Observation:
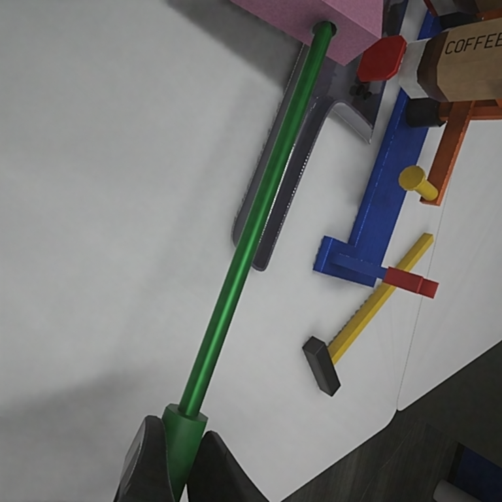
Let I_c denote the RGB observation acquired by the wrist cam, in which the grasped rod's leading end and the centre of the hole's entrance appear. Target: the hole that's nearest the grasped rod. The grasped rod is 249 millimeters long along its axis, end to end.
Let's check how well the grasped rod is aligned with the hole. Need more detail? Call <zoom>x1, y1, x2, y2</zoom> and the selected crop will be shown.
<zoom>280, 0, 380, 100</zoom>
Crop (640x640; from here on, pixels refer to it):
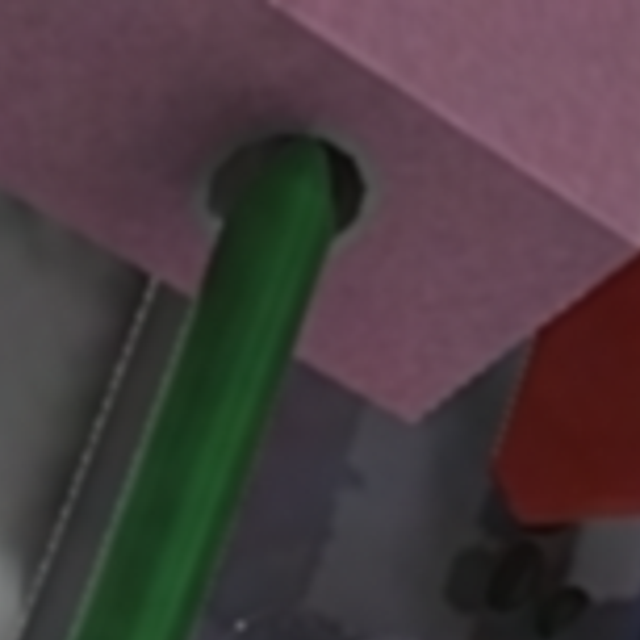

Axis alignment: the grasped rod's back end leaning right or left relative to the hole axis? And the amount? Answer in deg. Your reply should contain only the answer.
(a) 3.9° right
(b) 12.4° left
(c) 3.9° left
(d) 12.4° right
b

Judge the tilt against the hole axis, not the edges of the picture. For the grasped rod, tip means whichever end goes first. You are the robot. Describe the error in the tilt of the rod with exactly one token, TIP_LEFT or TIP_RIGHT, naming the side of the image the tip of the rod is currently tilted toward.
TIP_RIGHT

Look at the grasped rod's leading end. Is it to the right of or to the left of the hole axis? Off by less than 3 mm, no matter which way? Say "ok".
ok

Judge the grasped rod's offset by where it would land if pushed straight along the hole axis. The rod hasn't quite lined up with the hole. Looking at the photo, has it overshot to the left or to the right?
It has overshot to the right.

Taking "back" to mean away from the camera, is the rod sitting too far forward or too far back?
too far forward

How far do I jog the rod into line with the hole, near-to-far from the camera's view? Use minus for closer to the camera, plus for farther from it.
+8.4 mm

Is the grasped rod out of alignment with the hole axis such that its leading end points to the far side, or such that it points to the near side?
far side

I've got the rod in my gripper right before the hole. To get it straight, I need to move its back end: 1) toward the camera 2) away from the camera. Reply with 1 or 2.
2

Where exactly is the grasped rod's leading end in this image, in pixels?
[307, 150]

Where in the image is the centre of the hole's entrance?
[285, 196]

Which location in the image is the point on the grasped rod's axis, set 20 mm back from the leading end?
[237, 344]

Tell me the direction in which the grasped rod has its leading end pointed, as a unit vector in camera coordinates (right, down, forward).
[0.33, -0.92, 0.21]

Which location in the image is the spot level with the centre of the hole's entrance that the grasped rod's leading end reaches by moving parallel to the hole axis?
[310, 118]

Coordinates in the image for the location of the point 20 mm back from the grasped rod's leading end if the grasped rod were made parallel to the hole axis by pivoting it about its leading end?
[289, 362]
